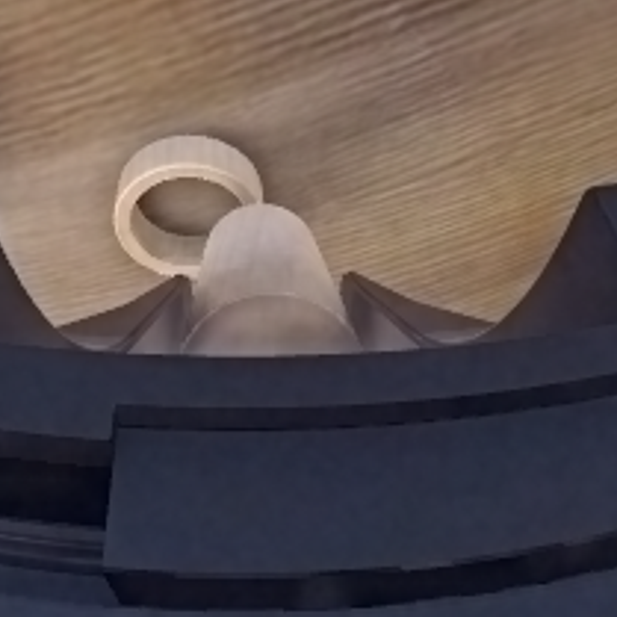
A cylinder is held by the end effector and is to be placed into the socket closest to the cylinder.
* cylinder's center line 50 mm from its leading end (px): (265, 310)
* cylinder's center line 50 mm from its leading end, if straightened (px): (274, 401)
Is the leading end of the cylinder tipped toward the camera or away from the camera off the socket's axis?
away
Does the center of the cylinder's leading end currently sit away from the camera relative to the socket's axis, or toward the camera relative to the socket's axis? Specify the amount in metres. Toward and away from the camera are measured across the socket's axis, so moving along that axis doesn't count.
away, 0.0008 m
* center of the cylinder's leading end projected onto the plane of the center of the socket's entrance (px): (258, 226)
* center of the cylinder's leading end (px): (260, 258)
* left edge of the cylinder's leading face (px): (204, 258)
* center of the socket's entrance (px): (188, 225)
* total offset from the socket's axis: 0.0193 m
